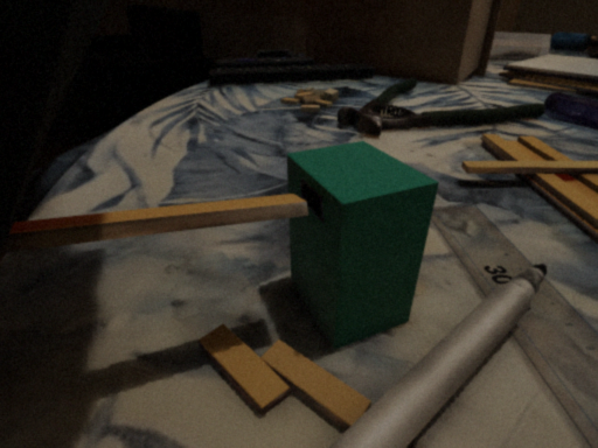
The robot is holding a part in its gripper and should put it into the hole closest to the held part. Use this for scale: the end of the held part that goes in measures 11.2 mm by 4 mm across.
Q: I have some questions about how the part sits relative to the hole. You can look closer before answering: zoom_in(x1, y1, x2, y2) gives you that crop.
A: zoom_in(160, 60, 390, 290)
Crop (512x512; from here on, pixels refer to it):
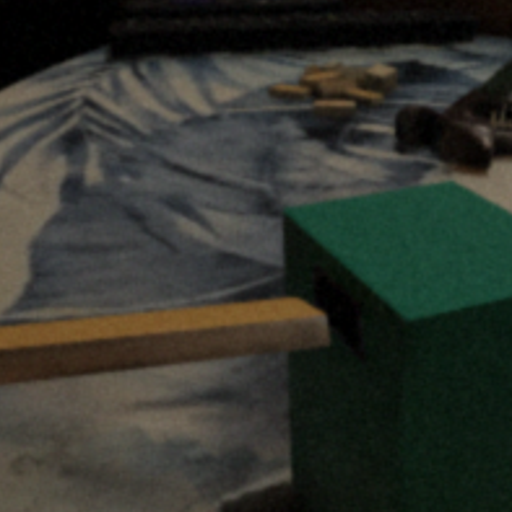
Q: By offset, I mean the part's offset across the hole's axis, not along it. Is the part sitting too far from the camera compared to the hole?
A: No
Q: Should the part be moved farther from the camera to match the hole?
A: Yes
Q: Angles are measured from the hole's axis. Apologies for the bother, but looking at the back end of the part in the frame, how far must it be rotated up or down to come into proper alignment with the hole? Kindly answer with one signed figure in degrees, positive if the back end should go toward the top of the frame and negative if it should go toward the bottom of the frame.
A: -5°
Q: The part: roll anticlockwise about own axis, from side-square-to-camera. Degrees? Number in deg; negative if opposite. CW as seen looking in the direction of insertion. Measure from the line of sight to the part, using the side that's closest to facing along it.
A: -16
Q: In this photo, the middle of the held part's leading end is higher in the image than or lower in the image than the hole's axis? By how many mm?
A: 0.5 mm lower
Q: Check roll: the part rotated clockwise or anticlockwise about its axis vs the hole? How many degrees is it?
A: 12° anticlockwise
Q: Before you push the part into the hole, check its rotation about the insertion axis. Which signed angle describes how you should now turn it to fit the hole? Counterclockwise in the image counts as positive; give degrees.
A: -12°
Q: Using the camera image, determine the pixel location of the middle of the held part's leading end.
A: (313, 319)
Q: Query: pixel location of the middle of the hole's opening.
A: (338, 310)
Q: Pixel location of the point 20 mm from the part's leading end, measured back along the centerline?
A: (164, 336)
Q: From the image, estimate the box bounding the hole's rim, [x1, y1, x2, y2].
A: [317, 272, 360, 354]
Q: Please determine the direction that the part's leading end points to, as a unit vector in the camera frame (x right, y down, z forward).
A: [0.92, -0.13, 0.36]
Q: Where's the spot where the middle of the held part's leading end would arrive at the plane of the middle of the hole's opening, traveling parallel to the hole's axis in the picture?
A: (343, 313)
